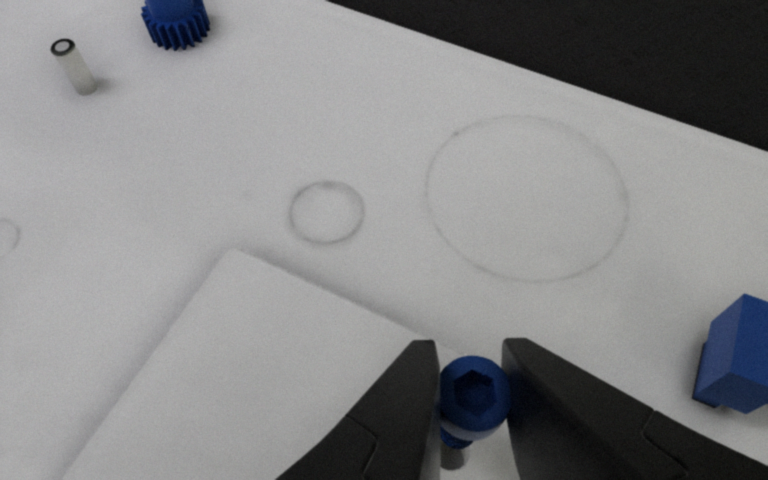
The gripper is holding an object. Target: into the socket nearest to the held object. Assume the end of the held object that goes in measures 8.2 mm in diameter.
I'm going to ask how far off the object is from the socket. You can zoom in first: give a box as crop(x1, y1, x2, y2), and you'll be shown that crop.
crop(390, 350, 520, 480)
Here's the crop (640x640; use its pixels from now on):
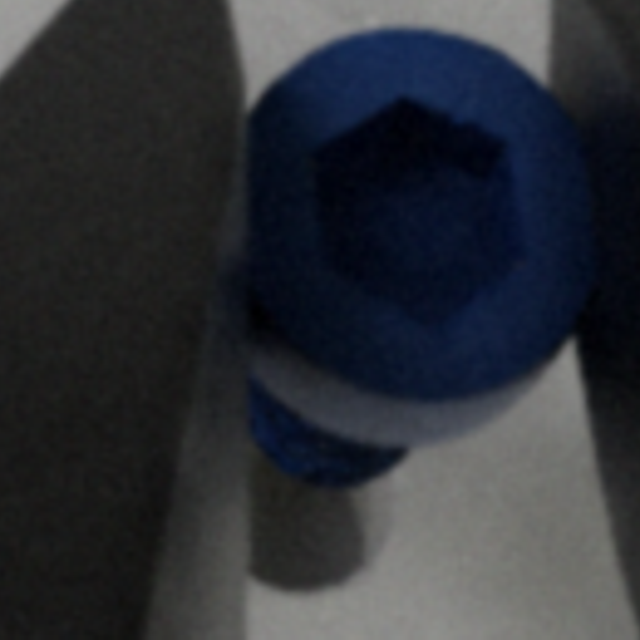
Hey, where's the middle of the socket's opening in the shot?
[297, 487]
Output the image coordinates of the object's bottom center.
[329, 385]
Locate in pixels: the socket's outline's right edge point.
[395, 487]
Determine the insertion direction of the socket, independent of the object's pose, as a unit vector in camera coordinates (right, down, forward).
[0.01, 0.50, 0.87]
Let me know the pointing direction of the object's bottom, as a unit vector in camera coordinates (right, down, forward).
[0.00, 0.48, 0.87]
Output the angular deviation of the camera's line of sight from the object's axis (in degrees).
13.6°
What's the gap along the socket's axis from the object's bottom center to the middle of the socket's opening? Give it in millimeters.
Can't tell exactly when looking along the axis: about 10 to 26 mm. A look from the side would settle it.
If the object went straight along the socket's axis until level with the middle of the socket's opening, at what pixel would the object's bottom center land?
[296, 472]
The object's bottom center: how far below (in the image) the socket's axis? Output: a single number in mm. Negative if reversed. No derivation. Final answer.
-0.7
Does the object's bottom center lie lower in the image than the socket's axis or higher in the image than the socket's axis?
Higher
